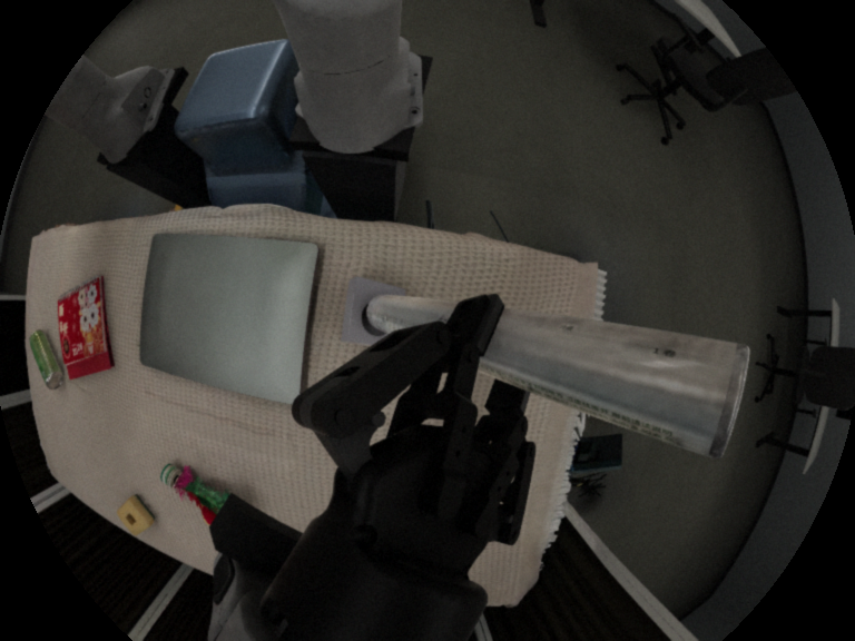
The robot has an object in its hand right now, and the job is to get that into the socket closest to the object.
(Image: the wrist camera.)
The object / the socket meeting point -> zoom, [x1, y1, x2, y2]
[320, 230, 460, 370]
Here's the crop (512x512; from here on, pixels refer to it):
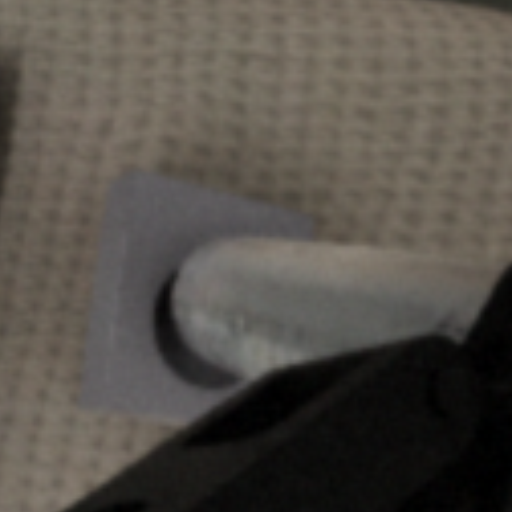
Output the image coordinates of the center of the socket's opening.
(212, 324)
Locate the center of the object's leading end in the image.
(230, 300)
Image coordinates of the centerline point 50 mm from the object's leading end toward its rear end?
(300, 318)
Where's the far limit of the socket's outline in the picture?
(266, 309)
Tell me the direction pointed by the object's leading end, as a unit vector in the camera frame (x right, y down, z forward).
[-0.49, -0.12, 0.87]
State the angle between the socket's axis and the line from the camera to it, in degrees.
27°
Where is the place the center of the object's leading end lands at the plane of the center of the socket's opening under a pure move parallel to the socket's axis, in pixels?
(217, 303)
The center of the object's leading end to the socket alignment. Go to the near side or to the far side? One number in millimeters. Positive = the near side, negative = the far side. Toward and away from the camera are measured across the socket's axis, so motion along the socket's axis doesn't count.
+3.6
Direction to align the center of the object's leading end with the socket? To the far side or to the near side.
near side
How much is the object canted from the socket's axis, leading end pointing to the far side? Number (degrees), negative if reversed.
+10
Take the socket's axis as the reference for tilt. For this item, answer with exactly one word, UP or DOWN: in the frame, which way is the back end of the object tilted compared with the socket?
DOWN
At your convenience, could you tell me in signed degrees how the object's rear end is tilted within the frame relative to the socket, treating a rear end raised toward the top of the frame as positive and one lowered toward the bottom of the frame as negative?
-11°
